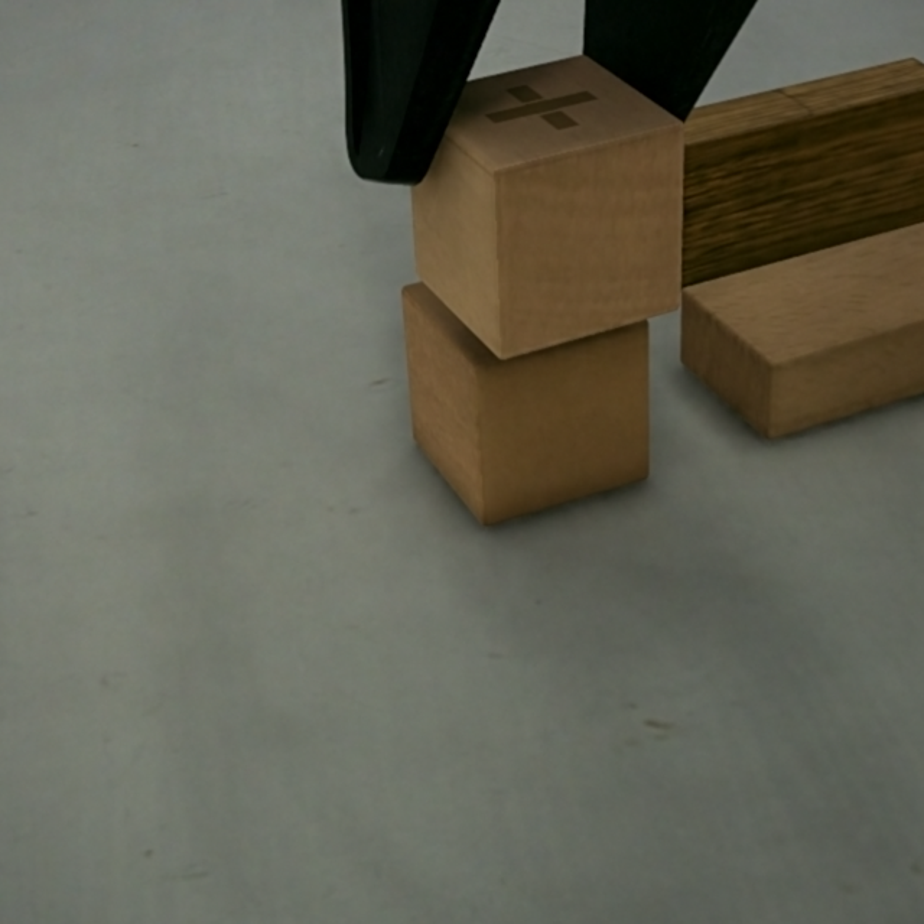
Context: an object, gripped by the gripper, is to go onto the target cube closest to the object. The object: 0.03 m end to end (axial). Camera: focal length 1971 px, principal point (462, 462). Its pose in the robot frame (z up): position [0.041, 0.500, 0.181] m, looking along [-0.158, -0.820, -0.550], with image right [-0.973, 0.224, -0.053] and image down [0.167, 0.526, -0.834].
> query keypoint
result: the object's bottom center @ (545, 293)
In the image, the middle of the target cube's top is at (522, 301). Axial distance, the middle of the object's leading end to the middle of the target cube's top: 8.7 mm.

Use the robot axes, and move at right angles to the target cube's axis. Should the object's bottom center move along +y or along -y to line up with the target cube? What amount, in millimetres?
-y, 14.1 mm
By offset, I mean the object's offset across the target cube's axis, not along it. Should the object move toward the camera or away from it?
away
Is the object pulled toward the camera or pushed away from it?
pulled
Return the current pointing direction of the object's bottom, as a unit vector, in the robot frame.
[0.01, -0.01, -1.00]
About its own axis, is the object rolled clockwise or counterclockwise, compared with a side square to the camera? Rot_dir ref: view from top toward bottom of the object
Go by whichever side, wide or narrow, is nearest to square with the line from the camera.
Counterclockwise
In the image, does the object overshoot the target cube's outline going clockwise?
No.
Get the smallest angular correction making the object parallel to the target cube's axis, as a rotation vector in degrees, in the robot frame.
[0, 1, 0]
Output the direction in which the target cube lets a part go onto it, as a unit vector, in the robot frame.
[0.00, 0.00, -1.00]
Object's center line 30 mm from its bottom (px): (541, 107)
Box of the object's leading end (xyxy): [413, 231, 682, 363]
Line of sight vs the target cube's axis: 61°
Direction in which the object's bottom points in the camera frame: [0.04, 0.83, 0.55]
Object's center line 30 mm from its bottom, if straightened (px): (539, 106)
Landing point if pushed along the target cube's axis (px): (547, 344)
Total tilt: 1°
